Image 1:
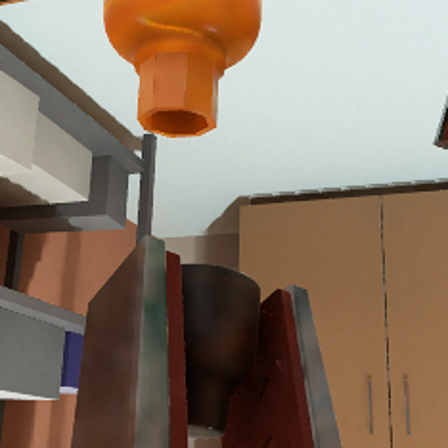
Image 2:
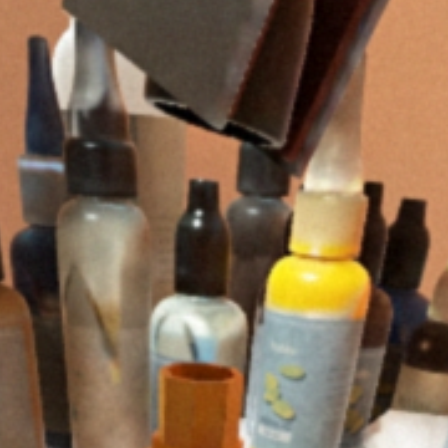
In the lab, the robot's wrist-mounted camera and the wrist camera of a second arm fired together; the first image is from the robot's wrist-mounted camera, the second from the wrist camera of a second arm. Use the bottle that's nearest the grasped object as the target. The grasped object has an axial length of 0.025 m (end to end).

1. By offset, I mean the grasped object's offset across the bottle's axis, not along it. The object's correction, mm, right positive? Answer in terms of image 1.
-6.2 mm
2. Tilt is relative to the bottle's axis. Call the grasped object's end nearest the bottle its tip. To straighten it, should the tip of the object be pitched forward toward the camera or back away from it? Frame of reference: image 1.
The tip should be pitched forward toward the camera.
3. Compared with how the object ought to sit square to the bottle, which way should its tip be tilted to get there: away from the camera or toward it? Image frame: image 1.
Toward it
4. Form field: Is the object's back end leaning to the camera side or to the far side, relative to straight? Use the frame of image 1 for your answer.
The back end leans 10° to the camera side.
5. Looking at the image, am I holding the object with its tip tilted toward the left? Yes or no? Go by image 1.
No
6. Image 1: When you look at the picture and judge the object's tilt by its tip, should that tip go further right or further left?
The tip should go further left.
